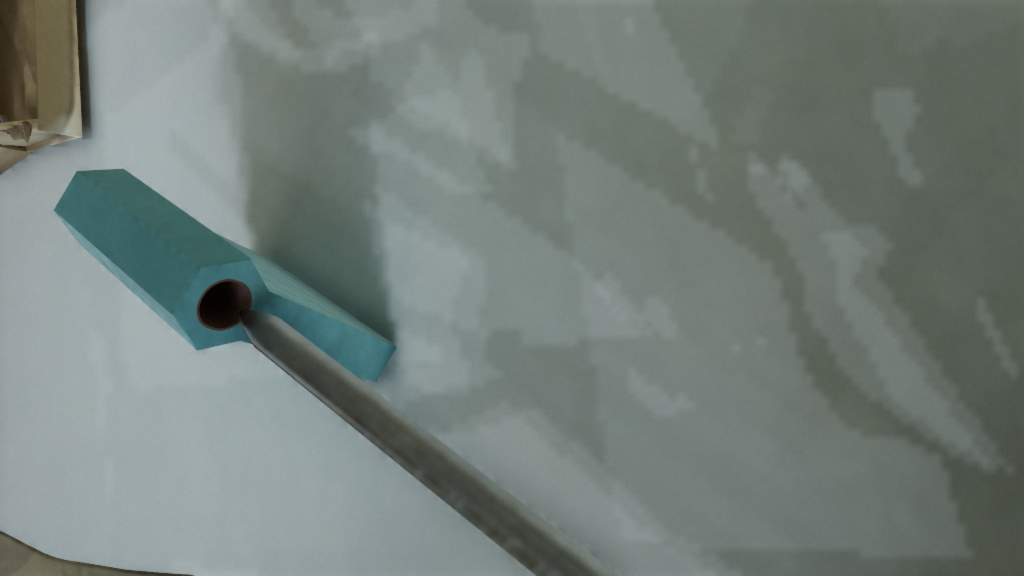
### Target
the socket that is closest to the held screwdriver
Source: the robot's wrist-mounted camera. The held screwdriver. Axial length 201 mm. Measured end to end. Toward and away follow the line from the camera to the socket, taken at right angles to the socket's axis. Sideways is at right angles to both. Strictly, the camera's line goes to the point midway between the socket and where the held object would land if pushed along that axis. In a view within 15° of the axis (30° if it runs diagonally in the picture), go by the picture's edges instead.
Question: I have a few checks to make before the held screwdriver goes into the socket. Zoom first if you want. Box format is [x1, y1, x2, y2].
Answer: [160, 240, 310, 390]
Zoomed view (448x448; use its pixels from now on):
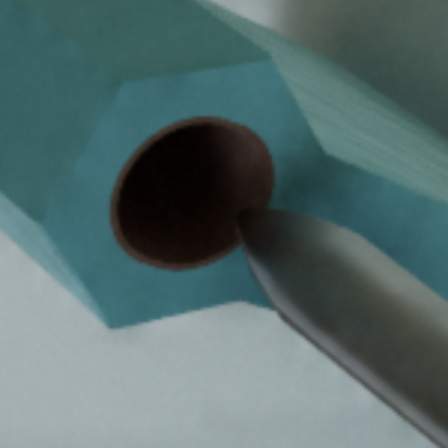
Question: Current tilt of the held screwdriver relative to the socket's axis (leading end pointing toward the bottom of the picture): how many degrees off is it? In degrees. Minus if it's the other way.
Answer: 0
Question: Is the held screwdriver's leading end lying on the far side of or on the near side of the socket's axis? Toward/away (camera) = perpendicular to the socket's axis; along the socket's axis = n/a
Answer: far side
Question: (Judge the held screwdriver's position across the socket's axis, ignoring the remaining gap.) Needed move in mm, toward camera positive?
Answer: 3.5 mm
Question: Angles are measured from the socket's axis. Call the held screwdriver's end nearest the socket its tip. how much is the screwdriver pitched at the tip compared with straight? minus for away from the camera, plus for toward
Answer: +4°
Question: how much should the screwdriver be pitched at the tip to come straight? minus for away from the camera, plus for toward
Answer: -4°
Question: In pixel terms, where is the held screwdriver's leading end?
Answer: (246, 218)
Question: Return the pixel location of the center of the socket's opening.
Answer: (194, 194)
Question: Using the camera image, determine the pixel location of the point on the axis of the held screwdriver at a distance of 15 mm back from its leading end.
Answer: (402, 344)
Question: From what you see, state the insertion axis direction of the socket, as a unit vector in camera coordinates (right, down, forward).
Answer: [-0.72, -0.39, 0.58]
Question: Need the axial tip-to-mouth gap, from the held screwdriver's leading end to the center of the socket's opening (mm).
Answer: 0.5 mm
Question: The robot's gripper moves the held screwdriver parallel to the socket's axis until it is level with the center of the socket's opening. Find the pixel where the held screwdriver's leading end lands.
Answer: (242, 214)
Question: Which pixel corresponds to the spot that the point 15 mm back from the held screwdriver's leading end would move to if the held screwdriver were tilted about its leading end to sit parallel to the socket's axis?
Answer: (392, 333)
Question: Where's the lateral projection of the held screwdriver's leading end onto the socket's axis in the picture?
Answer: (198, 197)
